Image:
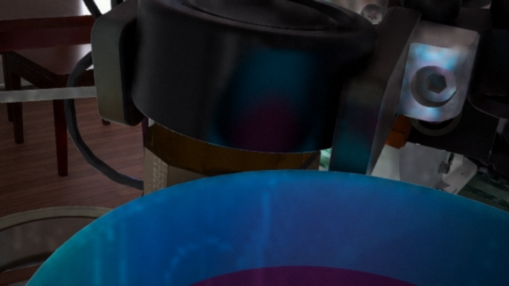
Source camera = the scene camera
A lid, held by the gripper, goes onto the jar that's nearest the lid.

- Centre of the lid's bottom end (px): [245, 105]
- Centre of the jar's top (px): [233, 139]
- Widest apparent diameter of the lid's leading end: 228 px
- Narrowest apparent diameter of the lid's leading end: 78 px
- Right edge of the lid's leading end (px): [355, 121]
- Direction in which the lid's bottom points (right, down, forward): [-0.16, 0.91, 0.40]
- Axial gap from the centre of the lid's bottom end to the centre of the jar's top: 1.13 cm
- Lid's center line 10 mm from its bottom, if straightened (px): [249, 55]
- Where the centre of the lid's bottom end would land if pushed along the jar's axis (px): [241, 157]
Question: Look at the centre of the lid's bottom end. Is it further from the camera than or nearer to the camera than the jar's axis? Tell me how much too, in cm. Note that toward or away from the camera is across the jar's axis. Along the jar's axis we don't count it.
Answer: 0.89 cm nearer
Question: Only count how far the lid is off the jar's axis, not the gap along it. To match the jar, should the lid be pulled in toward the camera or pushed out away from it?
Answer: Pushed out
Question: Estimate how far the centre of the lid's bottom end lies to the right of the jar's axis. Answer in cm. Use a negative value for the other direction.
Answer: 0.19
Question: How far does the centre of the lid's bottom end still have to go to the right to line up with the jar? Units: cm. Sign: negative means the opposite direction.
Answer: -0.19
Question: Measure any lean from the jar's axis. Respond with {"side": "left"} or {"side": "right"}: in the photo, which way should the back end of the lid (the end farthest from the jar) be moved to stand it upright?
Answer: {"side": "left"}
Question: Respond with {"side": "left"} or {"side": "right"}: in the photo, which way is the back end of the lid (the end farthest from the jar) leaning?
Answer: {"side": "right"}
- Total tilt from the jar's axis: 4°
